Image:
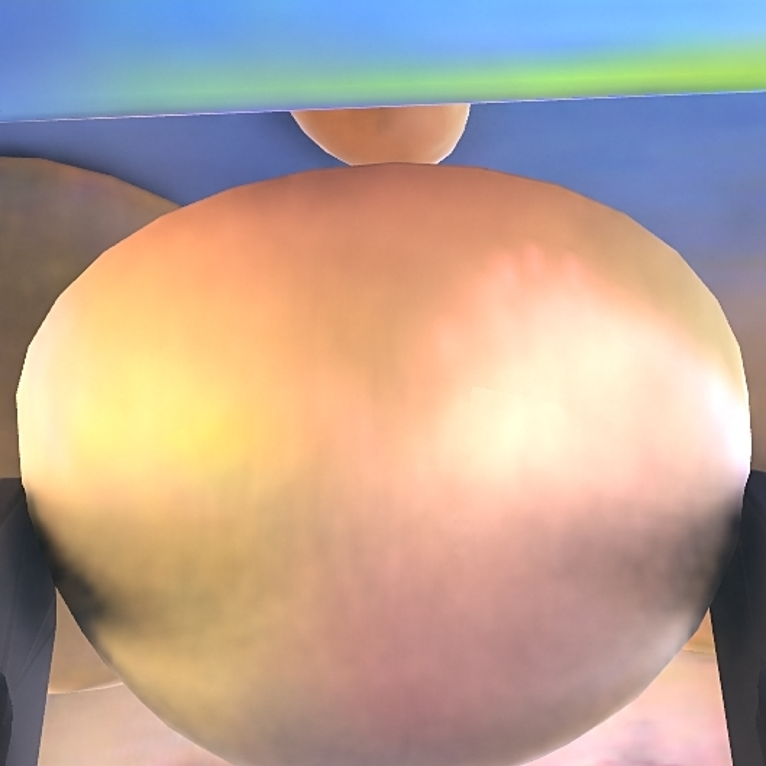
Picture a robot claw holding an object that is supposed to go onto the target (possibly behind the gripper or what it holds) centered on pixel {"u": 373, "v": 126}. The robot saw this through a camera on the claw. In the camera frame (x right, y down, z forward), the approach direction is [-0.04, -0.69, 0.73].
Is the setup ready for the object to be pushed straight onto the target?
Yes. It's lined up and straight, so guide it straight on.
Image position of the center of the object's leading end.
(389, 433)
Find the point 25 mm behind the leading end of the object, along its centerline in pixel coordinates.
(395, 731)
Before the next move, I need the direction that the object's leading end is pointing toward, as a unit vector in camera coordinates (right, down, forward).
[-0.03, -0.69, 0.72]
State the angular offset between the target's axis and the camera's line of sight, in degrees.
38 degrees
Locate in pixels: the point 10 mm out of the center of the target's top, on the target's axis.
(376, 195)
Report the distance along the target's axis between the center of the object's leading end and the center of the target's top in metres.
0.0363 m
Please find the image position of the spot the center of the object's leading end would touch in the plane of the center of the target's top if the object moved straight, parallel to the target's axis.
(377, 138)
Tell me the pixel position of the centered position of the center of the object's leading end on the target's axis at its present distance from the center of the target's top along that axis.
(385, 420)
